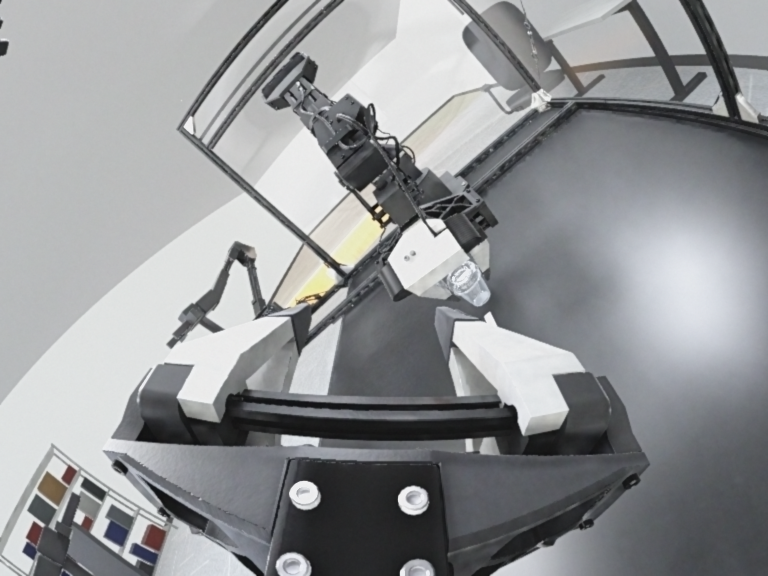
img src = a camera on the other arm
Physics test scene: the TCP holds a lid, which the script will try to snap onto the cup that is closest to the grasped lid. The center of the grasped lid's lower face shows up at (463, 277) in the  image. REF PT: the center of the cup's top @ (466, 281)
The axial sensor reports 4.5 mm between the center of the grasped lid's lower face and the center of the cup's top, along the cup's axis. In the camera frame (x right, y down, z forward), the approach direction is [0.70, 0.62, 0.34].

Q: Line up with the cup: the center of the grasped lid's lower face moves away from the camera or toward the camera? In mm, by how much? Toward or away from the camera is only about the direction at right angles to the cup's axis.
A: Hard to tell from this view: somewhere between 10 mm toward and 2 mm away. I'd look again from closer, or from another side.

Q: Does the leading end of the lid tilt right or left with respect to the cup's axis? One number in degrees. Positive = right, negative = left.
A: -3.1

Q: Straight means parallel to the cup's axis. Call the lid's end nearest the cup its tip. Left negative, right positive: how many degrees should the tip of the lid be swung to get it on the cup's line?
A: 3.1°

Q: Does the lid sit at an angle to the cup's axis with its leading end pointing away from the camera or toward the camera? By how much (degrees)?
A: 6.5° away

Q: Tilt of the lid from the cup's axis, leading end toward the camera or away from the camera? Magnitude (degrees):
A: 6.5° away

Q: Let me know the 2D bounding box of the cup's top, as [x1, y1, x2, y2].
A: [453, 268, 480, 294]

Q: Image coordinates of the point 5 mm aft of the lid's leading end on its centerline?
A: (461, 275)

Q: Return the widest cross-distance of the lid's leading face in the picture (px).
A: 36

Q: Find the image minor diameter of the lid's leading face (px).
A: 21

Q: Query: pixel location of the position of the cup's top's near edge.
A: (472, 287)

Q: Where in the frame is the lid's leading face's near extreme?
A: (470, 285)

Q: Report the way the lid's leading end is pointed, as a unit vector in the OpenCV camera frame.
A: [0.65, 0.61, 0.45]

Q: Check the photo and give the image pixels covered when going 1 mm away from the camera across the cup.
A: 0.4

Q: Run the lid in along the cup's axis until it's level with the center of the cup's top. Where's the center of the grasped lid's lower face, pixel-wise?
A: (465, 279)

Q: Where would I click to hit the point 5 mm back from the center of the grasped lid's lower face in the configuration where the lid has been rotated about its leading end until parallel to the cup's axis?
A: (461, 275)
